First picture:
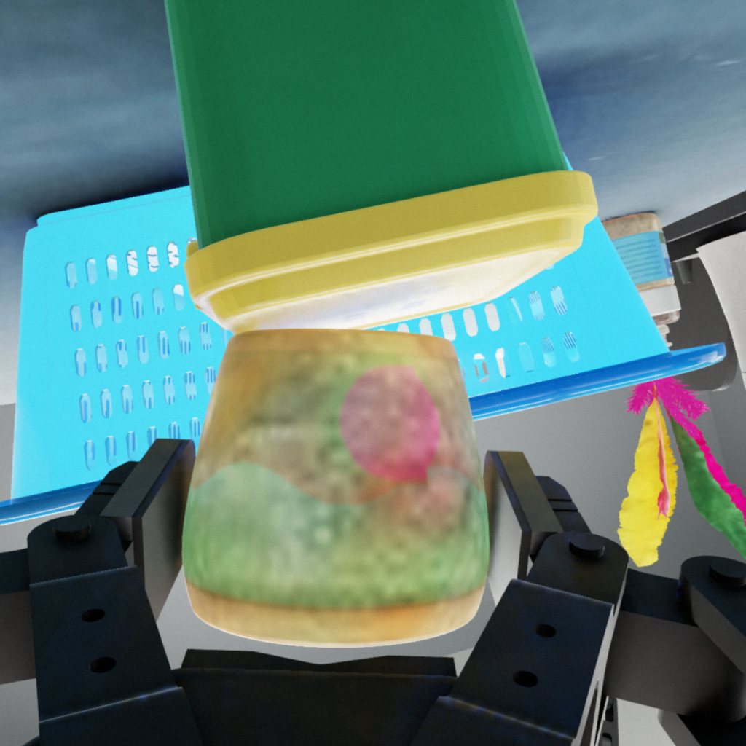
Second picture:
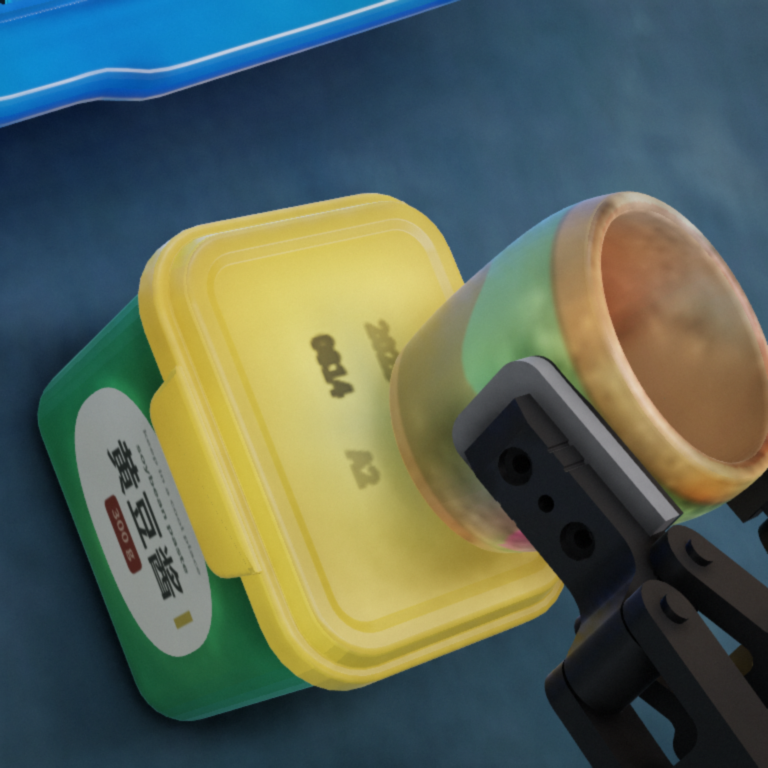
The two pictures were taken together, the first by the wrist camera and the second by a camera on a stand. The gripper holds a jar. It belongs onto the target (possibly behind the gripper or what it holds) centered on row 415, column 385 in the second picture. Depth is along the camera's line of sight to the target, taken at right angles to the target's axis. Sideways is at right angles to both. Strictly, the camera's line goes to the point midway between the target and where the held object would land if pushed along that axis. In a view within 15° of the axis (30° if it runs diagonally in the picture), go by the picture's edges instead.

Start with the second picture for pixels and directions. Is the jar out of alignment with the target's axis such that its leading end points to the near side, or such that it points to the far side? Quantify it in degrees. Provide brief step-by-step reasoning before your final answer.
Leading end at (466, 444)
50 mm back along its center line: (677, 339)
If it were straight, that would be at (639, 350)
The difference has a component of 45.5 px to the far side
At about 3.85 px/mm, that's 45.5 / 3.85 = 11.8 mm
Its rear end leans asin(11.8 / 50) = 14° that way, so its leading end points to the near side
Answer: 14° to the near side
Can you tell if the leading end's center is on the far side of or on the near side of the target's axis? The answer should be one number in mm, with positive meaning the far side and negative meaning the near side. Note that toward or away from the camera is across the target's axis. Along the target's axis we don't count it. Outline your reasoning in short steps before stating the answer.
The second picture: leading end at (466, 444), target at (385, 415)
The first picture: leading end at (342, 338), target at (389, 308)
Let g be the gap along the axis, d the offset away from the second picture's camera, and s the offset downward in the second picture
s ≈ 12.3 mm
In the second picture it looks 10.4 mm out along the axis: 0.66 g + 0.75 d - 0.02 s = 10.4
In the first picture it looks 3.8 mm out along the axis: 0.99 g + 0.01 d - 0.1 s = 3.8
Solving: g = 5.0 mm, d = 9.8 mm
Answer: +9.8
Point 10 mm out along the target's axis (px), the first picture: (399, 353)
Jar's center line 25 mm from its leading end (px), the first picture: (339, 463)
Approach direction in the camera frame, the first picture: [-0.22, -0.98, 0.02]
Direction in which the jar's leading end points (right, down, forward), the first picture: [0.02, -1.00, 0.04]
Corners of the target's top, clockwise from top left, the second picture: (164, 240), (428, 189), (590, 576), (335, 674)
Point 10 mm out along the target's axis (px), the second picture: (416, 397)
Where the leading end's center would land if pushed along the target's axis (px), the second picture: (450, 452)
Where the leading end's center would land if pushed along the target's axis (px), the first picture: (336, 313)
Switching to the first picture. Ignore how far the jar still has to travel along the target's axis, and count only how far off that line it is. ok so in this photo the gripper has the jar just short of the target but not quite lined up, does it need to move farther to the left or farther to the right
farther to the right
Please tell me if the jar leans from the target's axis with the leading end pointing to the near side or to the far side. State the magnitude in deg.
1° to the far side
